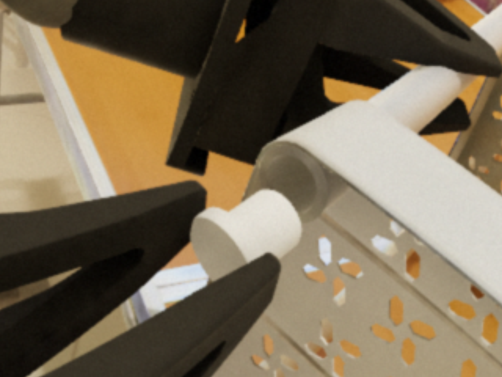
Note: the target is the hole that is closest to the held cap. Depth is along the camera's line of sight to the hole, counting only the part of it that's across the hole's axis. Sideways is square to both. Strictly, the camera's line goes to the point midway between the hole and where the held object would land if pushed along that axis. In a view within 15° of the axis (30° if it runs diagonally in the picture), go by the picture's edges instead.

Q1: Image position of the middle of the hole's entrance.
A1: (290, 184)
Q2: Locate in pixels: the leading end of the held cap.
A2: (279, 216)
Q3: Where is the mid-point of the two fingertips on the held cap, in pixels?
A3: (237, 237)
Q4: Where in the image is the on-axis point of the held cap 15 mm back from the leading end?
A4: (223, 257)
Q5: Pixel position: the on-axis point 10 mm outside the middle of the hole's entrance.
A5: (264, 202)
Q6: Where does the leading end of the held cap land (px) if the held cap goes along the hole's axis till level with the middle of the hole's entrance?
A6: (324, 184)
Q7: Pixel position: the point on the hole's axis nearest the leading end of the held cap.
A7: (245, 214)
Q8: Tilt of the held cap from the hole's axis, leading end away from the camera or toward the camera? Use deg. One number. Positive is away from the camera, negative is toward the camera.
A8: -14.3
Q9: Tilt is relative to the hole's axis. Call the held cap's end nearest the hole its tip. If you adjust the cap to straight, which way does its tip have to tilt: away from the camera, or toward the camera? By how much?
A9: Away from the camera, 14.3 degrees
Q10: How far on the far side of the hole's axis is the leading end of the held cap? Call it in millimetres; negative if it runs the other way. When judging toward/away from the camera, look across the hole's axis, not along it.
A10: -8.1
